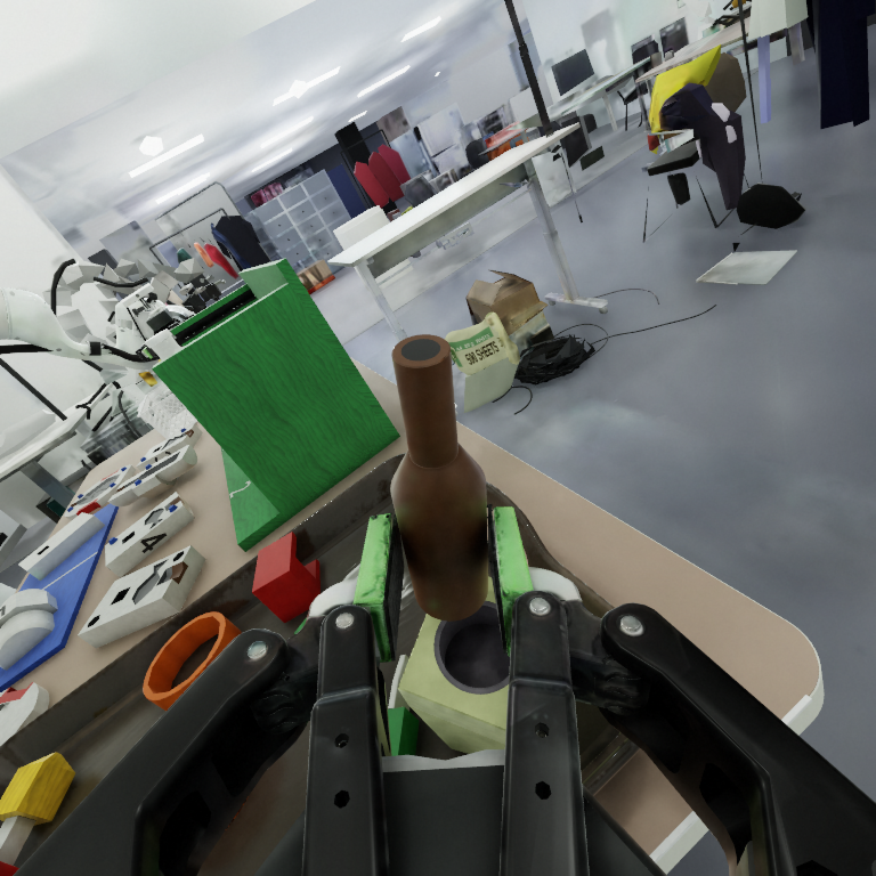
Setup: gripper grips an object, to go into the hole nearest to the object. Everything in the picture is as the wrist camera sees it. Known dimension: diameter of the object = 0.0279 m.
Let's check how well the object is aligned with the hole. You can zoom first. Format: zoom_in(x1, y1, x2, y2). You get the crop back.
zoom_in(240, 370, 630, 760)
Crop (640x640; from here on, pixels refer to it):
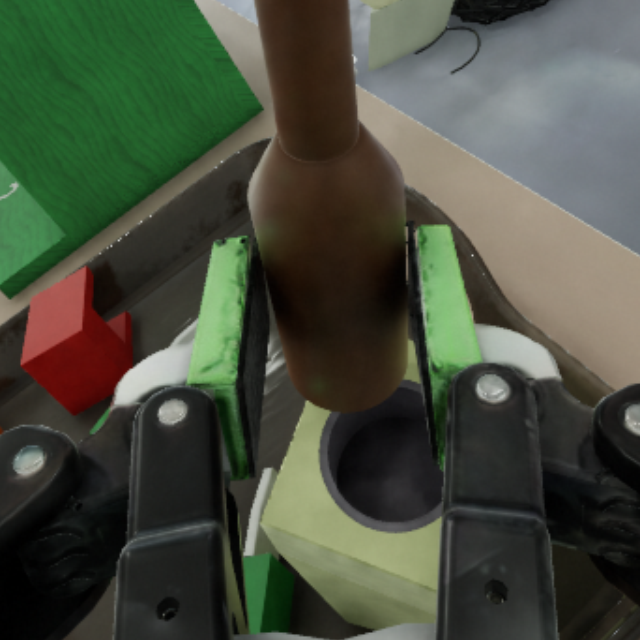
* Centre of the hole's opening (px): (392, 450)
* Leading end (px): (347, 354)
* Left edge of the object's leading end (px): (286, 364)
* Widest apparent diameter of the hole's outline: 137 px
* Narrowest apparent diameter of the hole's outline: 131 px
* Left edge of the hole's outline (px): (328, 463)
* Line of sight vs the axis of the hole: 19°
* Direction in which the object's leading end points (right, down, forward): [0.08, 0.73, 0.68]
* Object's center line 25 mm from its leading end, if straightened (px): (335, 301)
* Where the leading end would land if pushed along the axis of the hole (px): (356, 395)
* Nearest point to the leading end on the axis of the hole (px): (387, 413)

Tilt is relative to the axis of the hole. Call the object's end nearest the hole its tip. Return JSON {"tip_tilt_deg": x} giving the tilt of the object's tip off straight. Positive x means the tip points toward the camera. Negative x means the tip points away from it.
{"tip_tilt_deg": 4}

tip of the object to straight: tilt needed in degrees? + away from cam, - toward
+4°

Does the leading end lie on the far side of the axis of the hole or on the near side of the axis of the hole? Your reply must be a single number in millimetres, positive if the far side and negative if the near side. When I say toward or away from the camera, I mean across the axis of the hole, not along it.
+14.9

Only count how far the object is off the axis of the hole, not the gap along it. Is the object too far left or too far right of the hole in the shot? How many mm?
Left, 6.2 mm

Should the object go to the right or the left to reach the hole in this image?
The right
